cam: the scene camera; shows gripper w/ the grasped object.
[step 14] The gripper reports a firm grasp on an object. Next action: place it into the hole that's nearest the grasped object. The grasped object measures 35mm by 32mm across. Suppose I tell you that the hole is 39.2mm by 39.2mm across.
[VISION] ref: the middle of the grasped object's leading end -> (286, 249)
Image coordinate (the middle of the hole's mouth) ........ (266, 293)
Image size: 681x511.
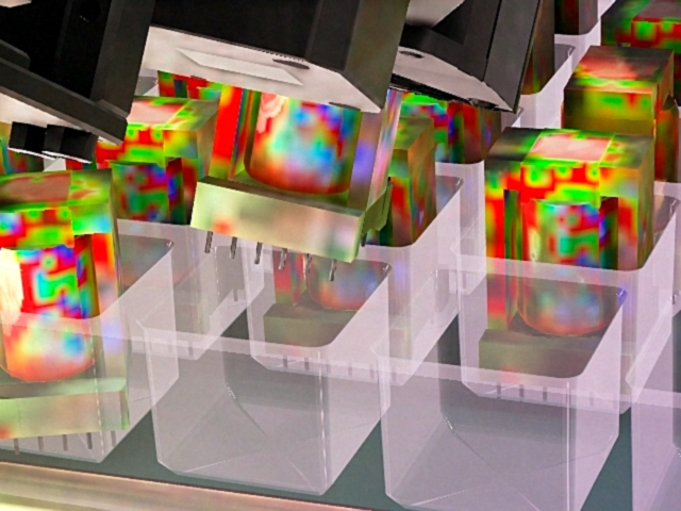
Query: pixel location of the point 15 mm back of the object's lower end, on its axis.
(299, 176)
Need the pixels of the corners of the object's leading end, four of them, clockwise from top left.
(203, 252), (244, 219), (365, 245), (332, 281)
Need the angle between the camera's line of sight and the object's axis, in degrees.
75
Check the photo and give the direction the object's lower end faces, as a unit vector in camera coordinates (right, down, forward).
[-0.17, 0.95, 0.26]
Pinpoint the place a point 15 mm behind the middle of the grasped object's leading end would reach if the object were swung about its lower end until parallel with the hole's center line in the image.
(282, 179)
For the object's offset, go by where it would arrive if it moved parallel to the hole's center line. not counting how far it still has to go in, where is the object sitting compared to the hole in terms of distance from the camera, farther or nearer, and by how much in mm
farther, 4 mm
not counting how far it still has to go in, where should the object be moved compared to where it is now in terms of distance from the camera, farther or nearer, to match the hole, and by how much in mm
nearer, 4 mm
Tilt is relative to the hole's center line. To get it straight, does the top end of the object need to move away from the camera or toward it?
Toward
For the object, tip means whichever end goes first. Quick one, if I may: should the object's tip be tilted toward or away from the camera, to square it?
Away
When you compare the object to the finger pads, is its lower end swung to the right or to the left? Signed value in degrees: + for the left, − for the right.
0
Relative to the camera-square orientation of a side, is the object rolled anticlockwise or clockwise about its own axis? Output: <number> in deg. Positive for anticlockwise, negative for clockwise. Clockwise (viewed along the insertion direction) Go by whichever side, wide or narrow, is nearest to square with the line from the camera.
-11
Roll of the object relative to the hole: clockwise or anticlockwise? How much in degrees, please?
8° anticlockwise
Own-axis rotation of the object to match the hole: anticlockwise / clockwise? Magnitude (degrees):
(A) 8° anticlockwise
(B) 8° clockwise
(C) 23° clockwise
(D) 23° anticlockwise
B
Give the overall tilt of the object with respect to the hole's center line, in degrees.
15
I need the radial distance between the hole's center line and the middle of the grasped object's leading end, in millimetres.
6
